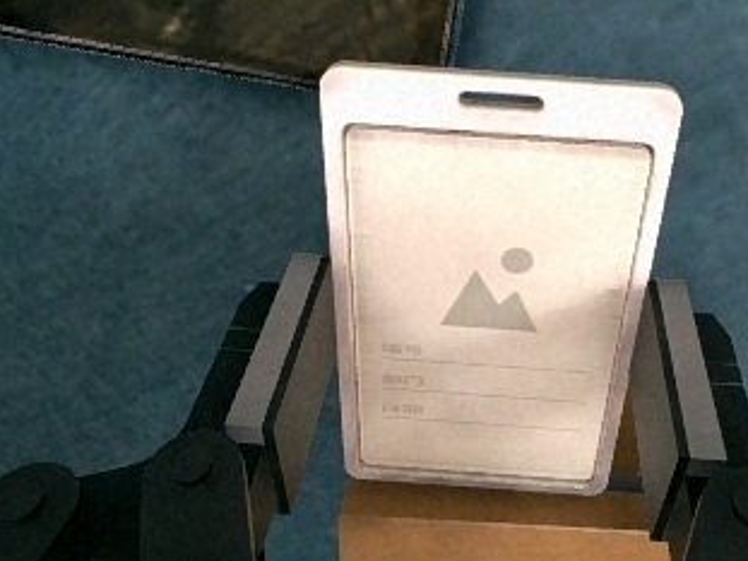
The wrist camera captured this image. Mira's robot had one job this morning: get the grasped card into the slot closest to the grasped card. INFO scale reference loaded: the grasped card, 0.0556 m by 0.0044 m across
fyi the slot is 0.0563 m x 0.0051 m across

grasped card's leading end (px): (475, 479)
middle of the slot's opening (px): (528, 478)
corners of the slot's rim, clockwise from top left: (403, 462), (655, 476), (659, 494), (399, 480)
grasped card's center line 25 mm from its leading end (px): (481, 397)
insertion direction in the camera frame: [-0.04, 0.93, 0.35]
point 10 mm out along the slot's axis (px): (531, 441)
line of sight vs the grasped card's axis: 37.3 degrees
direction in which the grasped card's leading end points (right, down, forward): [-0.06, 0.87, 0.50]
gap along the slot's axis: 0.17 cm
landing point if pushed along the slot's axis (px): (475, 486)

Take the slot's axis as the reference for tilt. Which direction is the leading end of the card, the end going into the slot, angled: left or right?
left

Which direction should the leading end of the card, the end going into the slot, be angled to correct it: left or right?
right

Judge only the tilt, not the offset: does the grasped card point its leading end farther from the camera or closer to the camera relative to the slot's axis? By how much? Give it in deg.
9.1 degrees farther

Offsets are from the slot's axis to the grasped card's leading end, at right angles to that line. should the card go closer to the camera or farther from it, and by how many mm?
farther from the camera, 3.3 mm

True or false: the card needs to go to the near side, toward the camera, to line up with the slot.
False

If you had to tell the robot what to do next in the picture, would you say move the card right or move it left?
I'd say move it right.

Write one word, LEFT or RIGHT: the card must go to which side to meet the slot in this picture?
RIGHT
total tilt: 9.2 degrees
